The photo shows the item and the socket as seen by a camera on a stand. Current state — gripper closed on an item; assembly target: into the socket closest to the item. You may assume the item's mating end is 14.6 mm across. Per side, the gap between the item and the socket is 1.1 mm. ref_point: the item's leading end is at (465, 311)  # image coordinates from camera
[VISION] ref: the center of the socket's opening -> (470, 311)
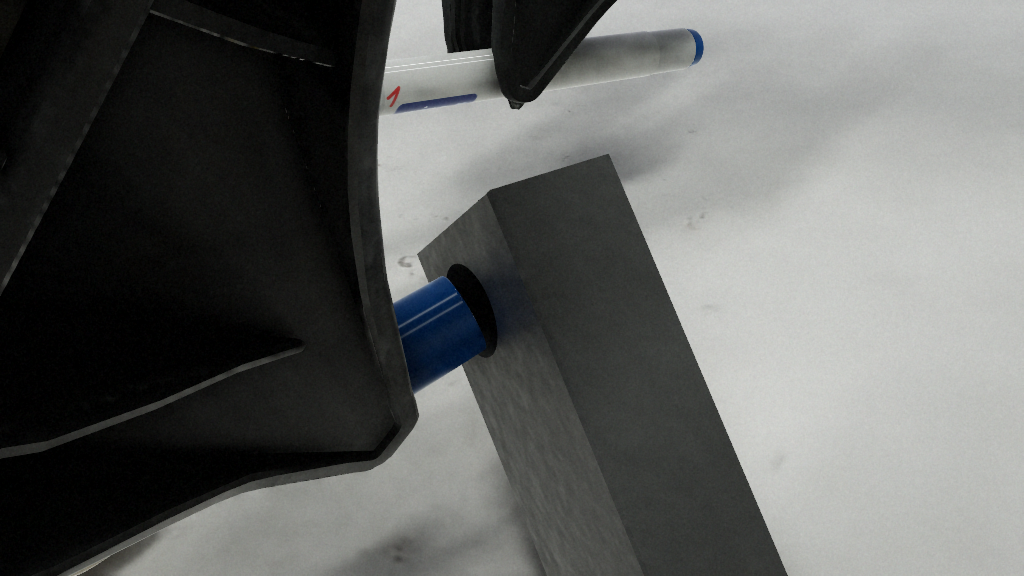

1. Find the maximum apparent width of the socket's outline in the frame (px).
99
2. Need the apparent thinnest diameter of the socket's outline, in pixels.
41
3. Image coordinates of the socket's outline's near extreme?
(490, 303)
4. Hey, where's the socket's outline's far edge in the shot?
(452, 317)
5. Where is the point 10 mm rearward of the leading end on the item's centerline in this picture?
(412, 342)
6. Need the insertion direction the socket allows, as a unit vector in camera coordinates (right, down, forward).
[0.83, -0.31, 0.45]
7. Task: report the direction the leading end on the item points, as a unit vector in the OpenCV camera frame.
[0.85, -0.49, 0.19]
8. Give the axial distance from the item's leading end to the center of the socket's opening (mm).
2
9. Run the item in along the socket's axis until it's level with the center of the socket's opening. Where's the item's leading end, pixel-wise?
(477, 307)
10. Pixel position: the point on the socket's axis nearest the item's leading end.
(458, 315)
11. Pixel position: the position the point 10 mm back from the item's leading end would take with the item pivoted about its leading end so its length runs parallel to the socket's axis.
(411, 332)
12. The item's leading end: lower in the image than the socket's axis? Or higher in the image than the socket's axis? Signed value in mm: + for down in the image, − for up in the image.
0
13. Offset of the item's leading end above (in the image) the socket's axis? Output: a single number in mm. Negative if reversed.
0
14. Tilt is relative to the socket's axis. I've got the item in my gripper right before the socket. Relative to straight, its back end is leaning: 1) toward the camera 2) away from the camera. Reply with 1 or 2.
2
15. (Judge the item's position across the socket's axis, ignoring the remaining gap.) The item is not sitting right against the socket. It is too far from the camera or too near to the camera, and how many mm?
Too near to the camera, by 3 mm.
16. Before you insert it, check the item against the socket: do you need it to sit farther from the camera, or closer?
Farther
